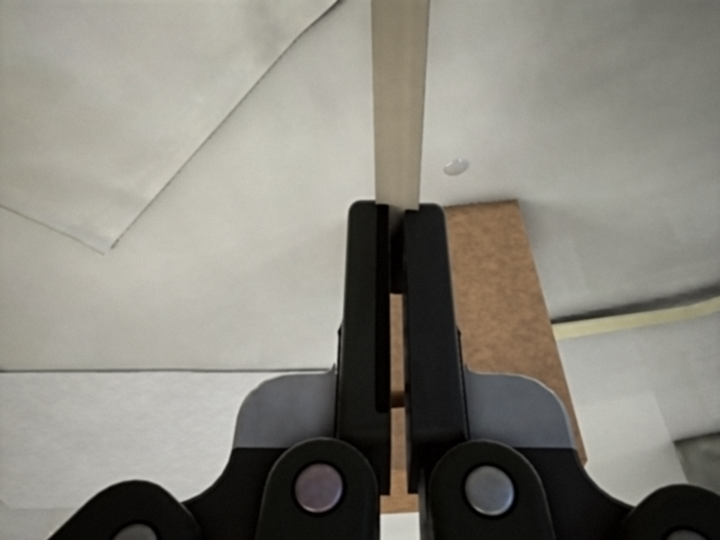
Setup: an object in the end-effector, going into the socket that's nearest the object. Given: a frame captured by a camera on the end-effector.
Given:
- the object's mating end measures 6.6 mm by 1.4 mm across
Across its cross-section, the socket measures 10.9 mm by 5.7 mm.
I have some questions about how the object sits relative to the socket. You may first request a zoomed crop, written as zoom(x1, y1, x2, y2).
zoom(240, 110, 650, 520)
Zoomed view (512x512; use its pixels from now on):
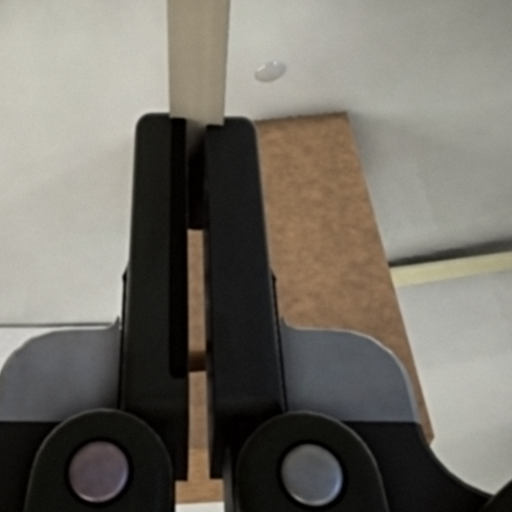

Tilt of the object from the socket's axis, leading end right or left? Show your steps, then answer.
Leading end at (195, 227)
30 mm back along its center line: (198, 58)
If it were straight, that would be at (176, 69)
The difference has a component of 22.8 px right
At about 8.93 px/mm, that's 22.8 / 8.93 = 2.6 mm
Its back end leans asin(2.6 / 30) = 5° that way, so its leading end points left
Final answer: Left

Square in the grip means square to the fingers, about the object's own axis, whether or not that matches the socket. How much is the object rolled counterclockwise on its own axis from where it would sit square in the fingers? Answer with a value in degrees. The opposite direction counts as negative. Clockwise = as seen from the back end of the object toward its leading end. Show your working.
Across its leading end, its midline runs from (175, 225) to (214, 229)
Square in the fingers, that would run from (175, 227) to (214, 227)
So it's rolled about 6° clockwise
Final answer: -6

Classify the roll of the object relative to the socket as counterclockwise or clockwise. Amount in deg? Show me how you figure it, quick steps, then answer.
Across its leading end, its midline runs from (175, 225) to (214, 229)
Matched to the socket, that would run from (175, 228) to (214, 226)
So it's rolled about 9° clockwise
Final answer: 9° clockwise

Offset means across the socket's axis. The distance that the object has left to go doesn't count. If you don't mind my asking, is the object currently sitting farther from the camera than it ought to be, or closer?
closer

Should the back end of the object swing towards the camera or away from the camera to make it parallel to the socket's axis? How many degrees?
3° towards

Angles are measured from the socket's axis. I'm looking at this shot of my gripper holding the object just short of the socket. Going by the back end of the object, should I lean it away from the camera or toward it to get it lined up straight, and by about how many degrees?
Toward the camera, 3°
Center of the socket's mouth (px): (205, 358)
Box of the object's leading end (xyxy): [175, 222, 214, 232]
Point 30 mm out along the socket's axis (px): (194, 279)
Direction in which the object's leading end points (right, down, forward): [0.03, 0.66, 0.75]

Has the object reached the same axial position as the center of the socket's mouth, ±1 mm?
No
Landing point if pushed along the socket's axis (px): (212, 377)
